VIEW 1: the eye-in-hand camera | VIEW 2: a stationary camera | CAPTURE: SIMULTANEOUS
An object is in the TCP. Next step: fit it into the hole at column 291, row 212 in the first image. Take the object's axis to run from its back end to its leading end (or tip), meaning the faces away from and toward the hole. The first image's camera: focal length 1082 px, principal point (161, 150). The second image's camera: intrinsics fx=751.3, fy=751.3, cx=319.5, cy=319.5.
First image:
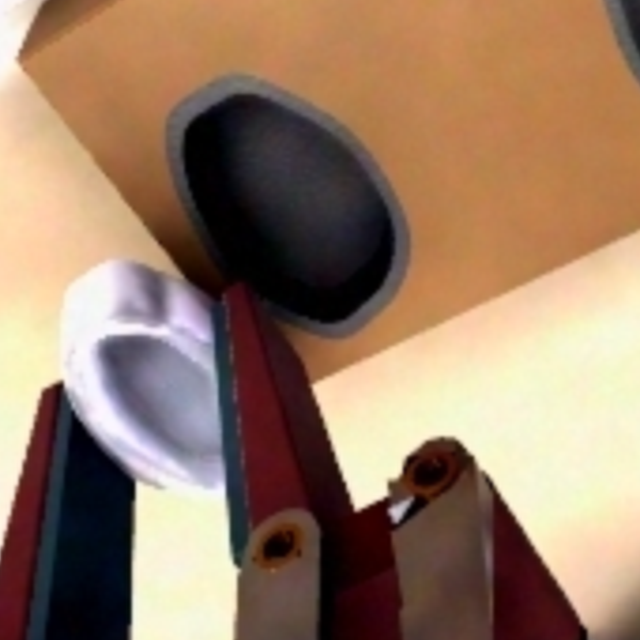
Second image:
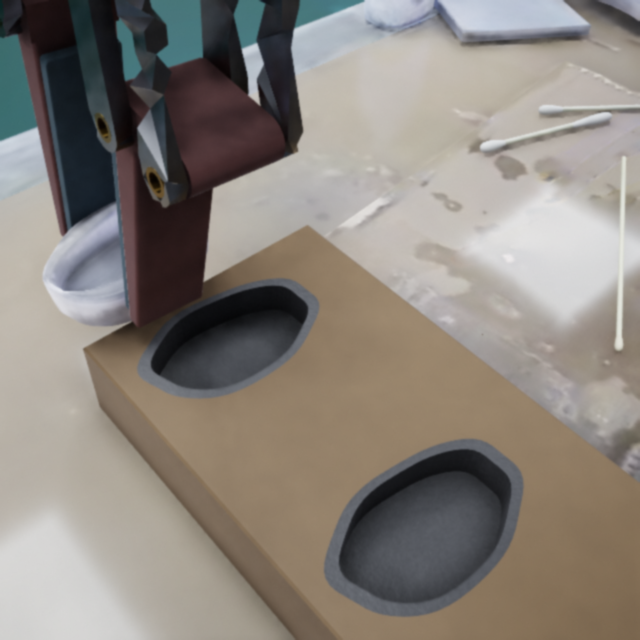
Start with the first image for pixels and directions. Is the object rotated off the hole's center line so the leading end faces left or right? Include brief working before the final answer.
Leading end at (166, 354)
10 mm back along its center line: (171, 392)
If it were straight, that would be at (163, 390)
The difference has a component of 8.5 px right
At about 5.8 px/mm, that's 8.5 / 5.8 = 1.5 mm
Its back end leans asin(1.5 / 10) = 9° that way, so its leading end points left
Final answer: Left
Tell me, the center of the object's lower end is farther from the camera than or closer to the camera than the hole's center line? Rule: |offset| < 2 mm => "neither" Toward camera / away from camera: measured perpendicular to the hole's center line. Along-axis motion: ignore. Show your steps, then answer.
The first image: leading end at (166, 354), hole at (291, 212)
The second image: leading end at (136, 274), hole at (233, 335)
Let g be the gap along the axis, d the offset away from the first image's camera, and s the offset to the right in the first image
s ≈ -21.6 mm
In the first image it looks 23.6 mm out along the axis: 0.51 g + 0.85 d + 0.1 s = 23.6
In the second image it looks 19.5 mm out along the axis: 0.65 g - 0.02 d - 0.76 s = 19.5
Solving: g = 5.6 mm, d = 27.0 mm
Final answer: Farther
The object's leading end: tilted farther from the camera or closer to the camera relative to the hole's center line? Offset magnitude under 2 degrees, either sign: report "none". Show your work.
If it were straight, the object would be seen about 38° from end-on
It's seen about 41° from end-on
Its back end leans 41 - 38 = 3° farther from the camera, so its leading end points closer to the camera
Final answer: Closer
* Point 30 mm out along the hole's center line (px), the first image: (300, 316)
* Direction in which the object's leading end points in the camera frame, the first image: [-0.09, -0.50, 0.86]
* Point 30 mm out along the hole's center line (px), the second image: (229, 258)
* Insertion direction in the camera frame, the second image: [-0.05, 0.67, 0.74]
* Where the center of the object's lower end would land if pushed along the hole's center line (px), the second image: (138, 288)
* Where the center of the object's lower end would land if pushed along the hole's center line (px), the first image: (168, 334)
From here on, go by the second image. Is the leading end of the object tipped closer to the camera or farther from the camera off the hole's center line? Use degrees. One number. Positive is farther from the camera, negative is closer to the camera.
8
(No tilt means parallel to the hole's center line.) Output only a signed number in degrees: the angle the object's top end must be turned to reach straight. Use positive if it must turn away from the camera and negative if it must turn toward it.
8
